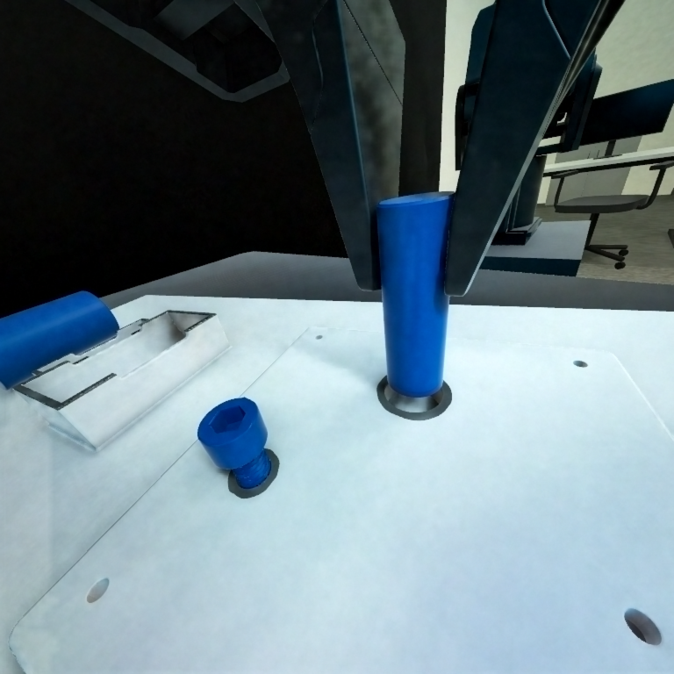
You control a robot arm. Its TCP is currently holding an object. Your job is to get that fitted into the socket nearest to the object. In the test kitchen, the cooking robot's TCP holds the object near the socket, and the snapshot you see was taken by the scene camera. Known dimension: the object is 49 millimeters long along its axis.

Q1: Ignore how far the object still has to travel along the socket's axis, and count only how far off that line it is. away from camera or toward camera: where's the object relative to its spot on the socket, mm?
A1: away from camera, 1.7 mm
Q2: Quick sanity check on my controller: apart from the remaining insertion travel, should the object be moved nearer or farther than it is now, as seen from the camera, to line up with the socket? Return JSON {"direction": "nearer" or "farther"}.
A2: {"direction": "nearer"}
